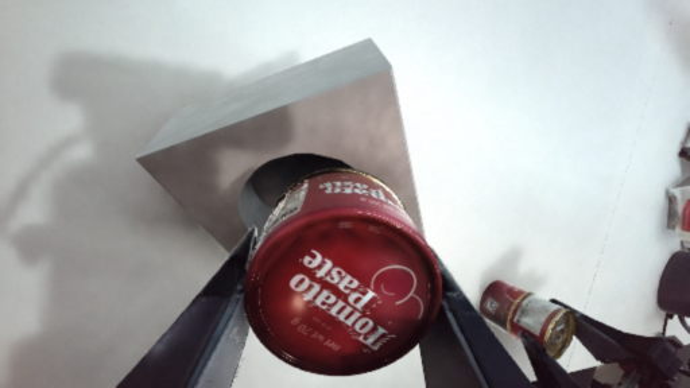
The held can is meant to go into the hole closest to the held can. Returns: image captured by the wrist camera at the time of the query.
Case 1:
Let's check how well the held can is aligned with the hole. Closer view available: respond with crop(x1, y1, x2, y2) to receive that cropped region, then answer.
crop(160, 8, 540, 388)
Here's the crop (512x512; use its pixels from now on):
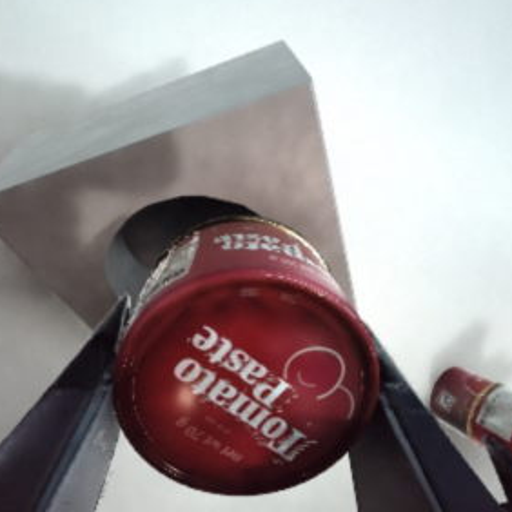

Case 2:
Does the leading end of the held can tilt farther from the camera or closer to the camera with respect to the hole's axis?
Farther
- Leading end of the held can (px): (241, 307)
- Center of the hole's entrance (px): (201, 274)
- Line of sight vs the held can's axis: 26°
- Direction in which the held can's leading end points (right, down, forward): [-0.05, -0.30, 0.95]
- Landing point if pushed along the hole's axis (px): (237, 274)
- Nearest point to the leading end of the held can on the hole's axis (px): (200, 307)
